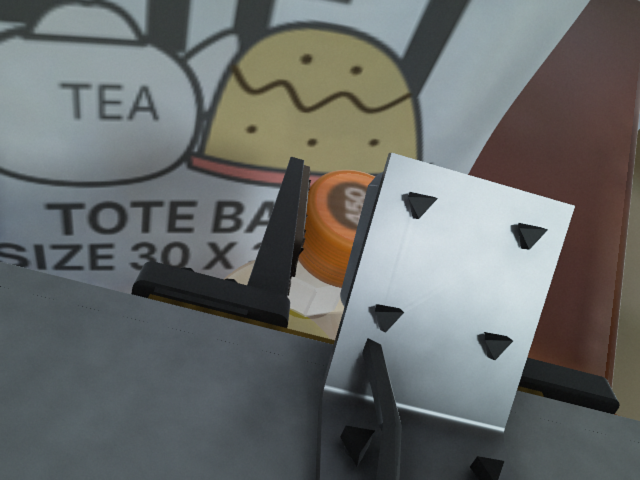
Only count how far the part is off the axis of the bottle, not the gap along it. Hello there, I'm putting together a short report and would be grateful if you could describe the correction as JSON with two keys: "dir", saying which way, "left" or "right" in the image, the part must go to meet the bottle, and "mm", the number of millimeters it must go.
{"dir": "left", "mm": 5.4}
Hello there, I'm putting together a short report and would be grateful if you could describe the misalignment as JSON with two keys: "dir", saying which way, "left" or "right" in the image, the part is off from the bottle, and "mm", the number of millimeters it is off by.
{"dir": "right", "mm": 5.4}
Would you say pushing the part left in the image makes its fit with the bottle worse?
No
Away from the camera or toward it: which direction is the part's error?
Away from the camera.
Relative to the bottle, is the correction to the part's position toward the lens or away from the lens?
Toward the lens
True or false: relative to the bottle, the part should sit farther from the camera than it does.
False
